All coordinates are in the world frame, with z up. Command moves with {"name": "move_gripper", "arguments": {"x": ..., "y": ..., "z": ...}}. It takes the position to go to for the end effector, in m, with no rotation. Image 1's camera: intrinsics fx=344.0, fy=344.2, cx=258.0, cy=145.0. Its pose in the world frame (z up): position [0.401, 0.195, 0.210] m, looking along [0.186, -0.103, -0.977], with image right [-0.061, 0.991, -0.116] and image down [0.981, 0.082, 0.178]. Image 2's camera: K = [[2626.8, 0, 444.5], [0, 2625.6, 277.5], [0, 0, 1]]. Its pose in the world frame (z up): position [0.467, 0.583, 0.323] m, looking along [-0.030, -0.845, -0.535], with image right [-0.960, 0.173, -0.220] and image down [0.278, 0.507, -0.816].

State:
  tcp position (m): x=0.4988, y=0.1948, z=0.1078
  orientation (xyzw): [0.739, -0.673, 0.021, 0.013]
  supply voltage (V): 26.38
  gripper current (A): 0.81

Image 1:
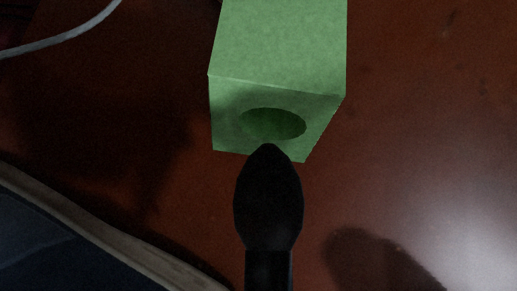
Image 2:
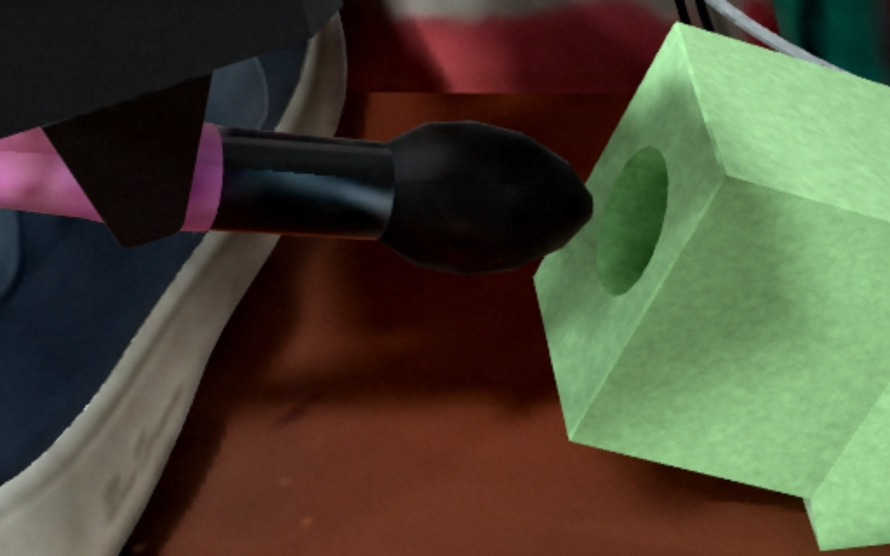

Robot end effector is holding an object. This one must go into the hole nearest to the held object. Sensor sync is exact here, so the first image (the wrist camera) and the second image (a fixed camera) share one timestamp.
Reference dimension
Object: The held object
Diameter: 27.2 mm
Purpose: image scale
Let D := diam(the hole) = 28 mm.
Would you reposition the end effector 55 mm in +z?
{"name": "move_gripper", "arguments": {"x": 0.4988, "y": 0.1948, "z": 0.1628}}
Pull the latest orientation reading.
[0.739, -0.673, 0.021, 0.013]
